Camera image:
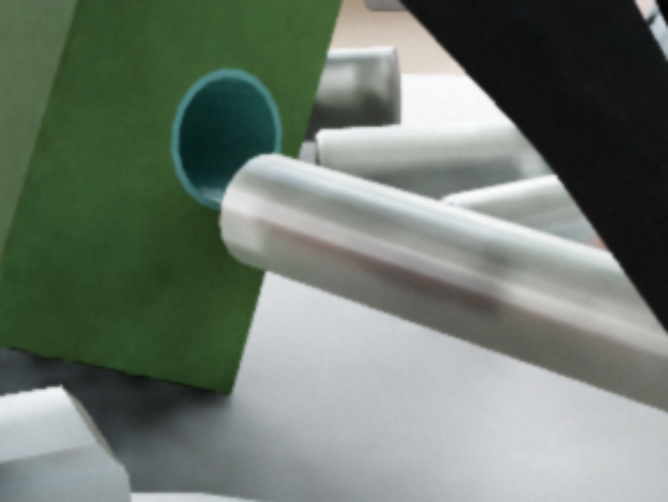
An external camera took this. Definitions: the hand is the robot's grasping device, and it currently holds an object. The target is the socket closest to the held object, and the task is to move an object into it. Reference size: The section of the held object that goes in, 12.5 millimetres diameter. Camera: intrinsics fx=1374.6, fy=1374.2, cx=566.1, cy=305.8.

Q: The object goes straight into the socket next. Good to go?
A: Not yet. Tilt the object's rear end 6° toward the top of the picture and 3° toward the viewer, pivoting on its leading end. Move the object 7.0 mm toward the top of the picture and 2.5 mm away from the viewer. Then guide it straight in.
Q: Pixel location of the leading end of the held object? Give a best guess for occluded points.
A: [254, 206]
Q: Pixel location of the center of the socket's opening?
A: [228, 139]
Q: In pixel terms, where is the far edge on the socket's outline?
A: [275, 148]
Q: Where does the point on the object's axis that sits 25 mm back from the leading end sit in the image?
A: [428, 262]
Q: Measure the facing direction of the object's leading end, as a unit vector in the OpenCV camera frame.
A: [-0.82, -0.26, 0.51]
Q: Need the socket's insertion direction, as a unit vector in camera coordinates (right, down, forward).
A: [-0.81, -0.17, 0.56]
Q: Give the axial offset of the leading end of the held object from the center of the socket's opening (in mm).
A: 8.5
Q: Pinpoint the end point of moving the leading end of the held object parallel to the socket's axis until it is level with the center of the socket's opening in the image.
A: [202, 197]
